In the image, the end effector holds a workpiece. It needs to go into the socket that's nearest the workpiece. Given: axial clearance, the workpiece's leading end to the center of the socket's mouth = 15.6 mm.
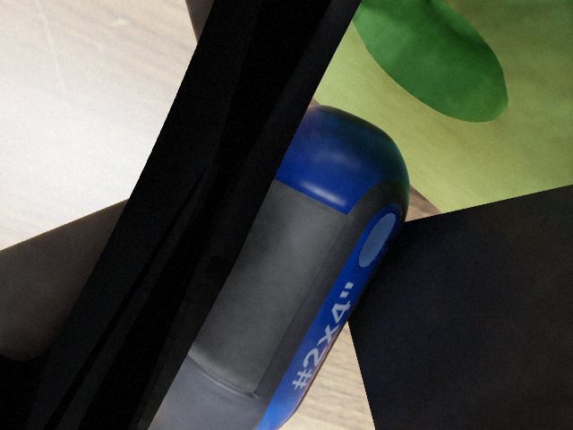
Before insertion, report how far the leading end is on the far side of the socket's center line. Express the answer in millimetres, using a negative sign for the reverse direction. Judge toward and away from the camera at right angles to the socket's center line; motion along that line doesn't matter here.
2.2
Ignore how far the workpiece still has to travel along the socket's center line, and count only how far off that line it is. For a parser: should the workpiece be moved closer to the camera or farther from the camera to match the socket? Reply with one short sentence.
It should be moved closer to the camera.
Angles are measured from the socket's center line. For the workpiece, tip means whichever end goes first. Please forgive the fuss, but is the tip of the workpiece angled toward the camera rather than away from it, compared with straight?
Yes
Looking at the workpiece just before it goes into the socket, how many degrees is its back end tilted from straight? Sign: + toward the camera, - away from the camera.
-9°
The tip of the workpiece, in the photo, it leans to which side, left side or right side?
left
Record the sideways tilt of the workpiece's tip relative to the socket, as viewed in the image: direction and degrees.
Left, 14°
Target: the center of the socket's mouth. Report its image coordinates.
(422, 57)
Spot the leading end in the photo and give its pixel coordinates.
(359, 118)
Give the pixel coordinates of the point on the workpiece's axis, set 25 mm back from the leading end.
(300, 230)
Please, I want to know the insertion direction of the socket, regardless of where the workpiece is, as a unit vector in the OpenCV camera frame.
[0.66, -0.75, -0.03]
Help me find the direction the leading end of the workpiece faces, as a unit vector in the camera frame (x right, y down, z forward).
[0.45, -0.88, -0.18]
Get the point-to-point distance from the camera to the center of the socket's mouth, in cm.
8.7 cm
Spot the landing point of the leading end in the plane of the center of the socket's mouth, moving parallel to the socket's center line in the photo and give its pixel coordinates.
(413, 56)
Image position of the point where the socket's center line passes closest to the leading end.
(367, 121)
